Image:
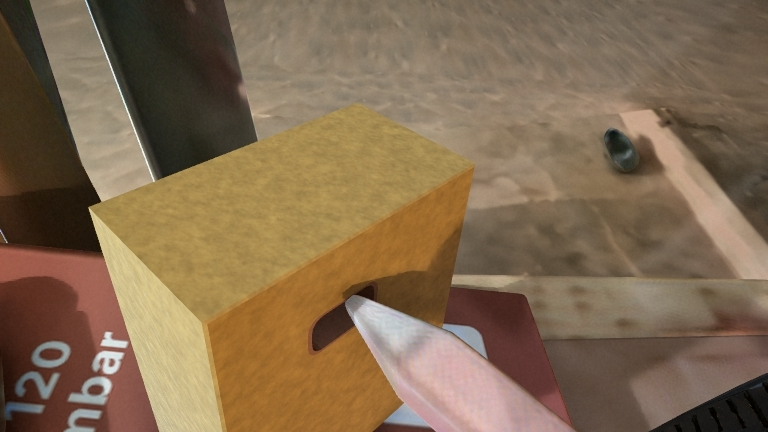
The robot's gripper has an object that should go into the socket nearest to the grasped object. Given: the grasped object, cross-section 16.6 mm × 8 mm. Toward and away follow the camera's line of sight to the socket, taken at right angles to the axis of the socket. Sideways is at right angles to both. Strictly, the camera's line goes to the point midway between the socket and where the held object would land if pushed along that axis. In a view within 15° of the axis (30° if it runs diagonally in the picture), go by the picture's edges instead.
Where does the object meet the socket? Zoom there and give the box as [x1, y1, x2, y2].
[180, 52, 560, 432]
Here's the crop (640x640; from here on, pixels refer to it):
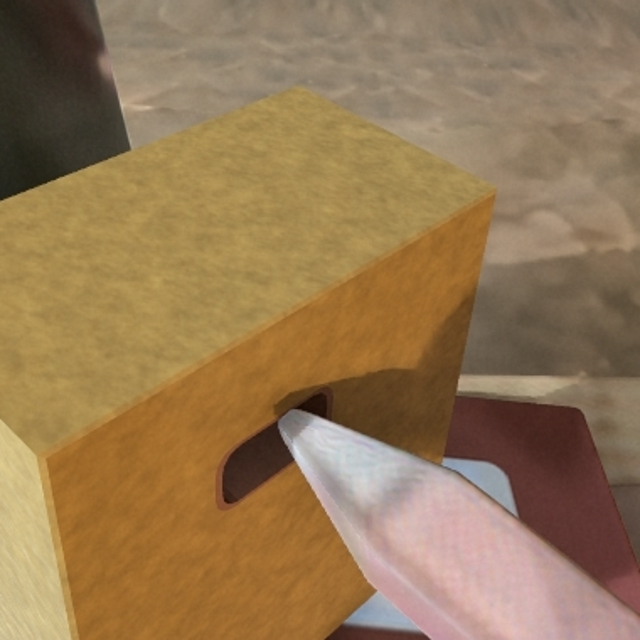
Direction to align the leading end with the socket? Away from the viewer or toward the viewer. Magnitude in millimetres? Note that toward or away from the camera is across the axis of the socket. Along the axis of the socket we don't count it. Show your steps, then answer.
Leading end at (284, 416), socket at (276, 447)
Gap along the axis ≈ 3.5 mm
Pushed straight in, it lands at (266, 402)
Its miss has a component of 36.5 px toward the viewer
Scale that way ≈ 3.65 px/mm
Offset = 36.5 / 3.65 = 10.0 mm
=> Away, 10.0 mm
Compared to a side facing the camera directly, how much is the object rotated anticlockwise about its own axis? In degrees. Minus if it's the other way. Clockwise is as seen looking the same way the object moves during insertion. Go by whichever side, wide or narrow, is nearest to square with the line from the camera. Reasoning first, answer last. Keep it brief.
Across its leading end, its midline runs from (273, 426) to (296, 407)
Square to the camera, that would run from (274, 429) to (295, 404)
So it's rolled about 25° clockwise
=> -25
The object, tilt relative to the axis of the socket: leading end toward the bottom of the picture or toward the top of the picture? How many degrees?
Up, 2°
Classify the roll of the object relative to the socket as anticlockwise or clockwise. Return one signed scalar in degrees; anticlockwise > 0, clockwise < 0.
8
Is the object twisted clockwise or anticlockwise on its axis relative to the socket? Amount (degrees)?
Anticlockwise, 8°
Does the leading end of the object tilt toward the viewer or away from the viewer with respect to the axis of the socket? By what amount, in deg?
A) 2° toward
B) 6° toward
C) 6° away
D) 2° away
B
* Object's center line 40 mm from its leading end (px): (540, 631)
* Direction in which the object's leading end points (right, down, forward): [-0.73, -0.53, 0.43]
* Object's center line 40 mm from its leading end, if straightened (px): (542, 619)
